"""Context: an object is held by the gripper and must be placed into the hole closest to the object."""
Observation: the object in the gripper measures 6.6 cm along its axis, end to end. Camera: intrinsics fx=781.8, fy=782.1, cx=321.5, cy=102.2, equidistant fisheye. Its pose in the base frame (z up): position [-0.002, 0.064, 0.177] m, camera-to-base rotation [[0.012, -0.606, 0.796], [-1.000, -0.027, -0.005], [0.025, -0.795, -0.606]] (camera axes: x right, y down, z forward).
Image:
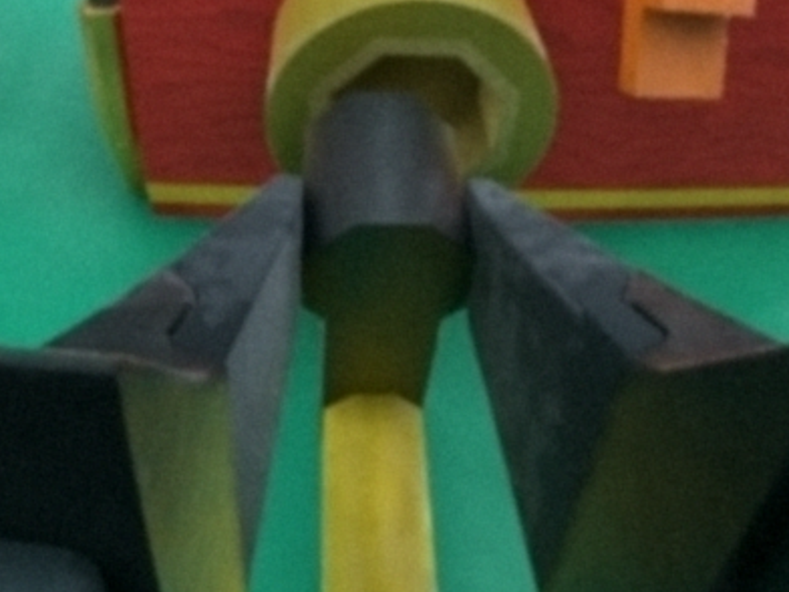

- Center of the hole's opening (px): (413, 126)
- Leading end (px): (376, 150)
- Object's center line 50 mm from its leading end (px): (398, 445)
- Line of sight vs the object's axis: 39°
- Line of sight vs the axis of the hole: 39°
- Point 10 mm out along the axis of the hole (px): (418, 168)
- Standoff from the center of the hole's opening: 7 mm
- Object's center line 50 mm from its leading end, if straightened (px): (393, 450)
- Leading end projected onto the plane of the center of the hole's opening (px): (375, 121)
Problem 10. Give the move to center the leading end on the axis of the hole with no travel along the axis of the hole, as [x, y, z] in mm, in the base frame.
[0.0, -6.2, -0.8]
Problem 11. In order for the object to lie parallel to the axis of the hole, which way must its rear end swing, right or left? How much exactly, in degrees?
Left, 1°
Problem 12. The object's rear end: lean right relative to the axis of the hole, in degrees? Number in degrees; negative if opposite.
+1
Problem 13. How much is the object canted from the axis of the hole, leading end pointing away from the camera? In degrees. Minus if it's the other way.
+1
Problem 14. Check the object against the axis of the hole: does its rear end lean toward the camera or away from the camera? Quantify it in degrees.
Toward, 1°
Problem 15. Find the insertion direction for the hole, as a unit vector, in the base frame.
[1.00, 0.00, 0.00]
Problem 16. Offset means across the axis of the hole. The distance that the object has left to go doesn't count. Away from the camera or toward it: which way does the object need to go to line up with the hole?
away
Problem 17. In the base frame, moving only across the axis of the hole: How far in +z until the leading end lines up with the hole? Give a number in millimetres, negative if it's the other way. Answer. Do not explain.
-1
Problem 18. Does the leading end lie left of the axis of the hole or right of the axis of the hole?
Left
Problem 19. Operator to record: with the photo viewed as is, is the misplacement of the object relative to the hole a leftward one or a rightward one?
Leftward
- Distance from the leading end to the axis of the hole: 6 mm
